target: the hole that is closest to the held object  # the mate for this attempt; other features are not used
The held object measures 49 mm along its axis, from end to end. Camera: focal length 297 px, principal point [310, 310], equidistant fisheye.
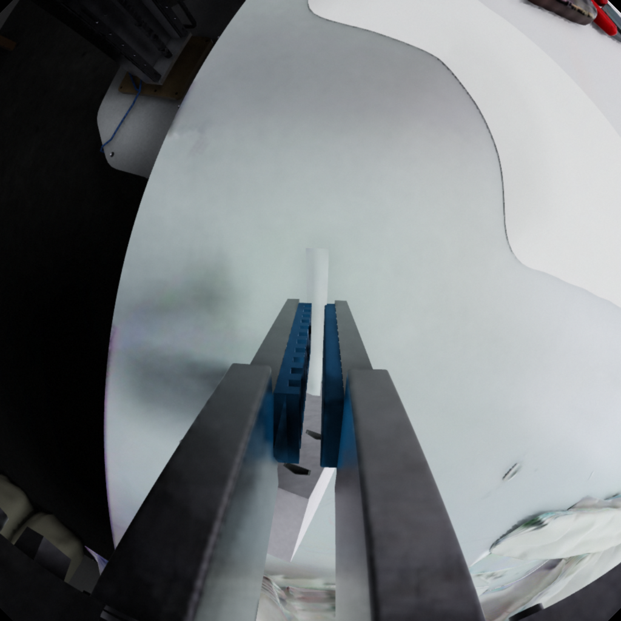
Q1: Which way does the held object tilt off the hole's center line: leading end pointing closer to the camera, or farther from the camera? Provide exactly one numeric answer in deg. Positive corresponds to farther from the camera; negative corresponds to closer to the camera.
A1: 7
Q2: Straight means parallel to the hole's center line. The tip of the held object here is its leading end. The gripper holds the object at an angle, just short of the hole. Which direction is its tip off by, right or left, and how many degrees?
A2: Right, 8 degrees
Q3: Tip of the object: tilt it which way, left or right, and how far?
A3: 8° to the left
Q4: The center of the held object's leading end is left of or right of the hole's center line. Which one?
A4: Left
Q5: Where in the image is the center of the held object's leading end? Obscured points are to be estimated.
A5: [313, 394]
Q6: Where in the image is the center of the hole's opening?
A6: [316, 436]
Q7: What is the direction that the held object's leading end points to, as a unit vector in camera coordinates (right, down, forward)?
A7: [-0.02, 0.94, 0.33]
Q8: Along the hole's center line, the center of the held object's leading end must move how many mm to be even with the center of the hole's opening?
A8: 16 mm
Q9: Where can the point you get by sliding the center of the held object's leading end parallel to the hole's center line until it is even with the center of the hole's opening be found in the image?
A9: [305, 431]
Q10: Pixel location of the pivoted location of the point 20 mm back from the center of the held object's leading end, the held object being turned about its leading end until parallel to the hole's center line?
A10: [324, 339]
